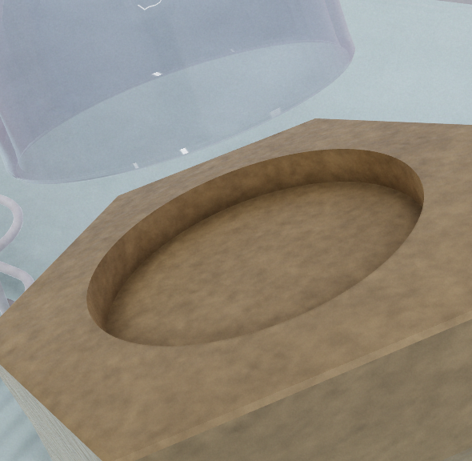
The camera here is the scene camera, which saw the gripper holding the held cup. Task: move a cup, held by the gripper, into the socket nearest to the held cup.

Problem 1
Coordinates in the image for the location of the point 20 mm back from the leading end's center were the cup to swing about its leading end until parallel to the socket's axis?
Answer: (148, 17)
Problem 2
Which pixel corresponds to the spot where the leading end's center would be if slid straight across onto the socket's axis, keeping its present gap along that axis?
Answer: (200, 102)
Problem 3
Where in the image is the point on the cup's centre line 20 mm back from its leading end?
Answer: (150, 16)
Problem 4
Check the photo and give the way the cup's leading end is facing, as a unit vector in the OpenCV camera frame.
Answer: [0.29, 0.85, 0.43]
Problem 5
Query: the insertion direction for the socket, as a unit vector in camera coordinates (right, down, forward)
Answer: [0.31, 0.84, 0.45]
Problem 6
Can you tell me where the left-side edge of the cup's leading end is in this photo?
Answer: (12, 164)
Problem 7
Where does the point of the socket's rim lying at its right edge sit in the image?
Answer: (409, 165)
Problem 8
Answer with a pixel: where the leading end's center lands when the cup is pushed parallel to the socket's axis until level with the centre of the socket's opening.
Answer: (233, 228)
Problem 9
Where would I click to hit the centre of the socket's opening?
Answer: (250, 229)
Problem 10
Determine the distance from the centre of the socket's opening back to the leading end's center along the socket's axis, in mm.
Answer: 34 mm
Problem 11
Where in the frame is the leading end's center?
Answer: (183, 104)
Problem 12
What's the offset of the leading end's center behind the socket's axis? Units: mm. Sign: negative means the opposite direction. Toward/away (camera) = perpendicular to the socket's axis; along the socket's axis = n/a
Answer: 4
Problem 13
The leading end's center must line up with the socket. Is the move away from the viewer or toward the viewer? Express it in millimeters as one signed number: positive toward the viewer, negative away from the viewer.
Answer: 4
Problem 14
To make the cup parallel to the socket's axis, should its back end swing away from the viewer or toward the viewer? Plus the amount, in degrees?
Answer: Toward, 1°
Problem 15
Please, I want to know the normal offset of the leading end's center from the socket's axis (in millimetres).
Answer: 6 mm
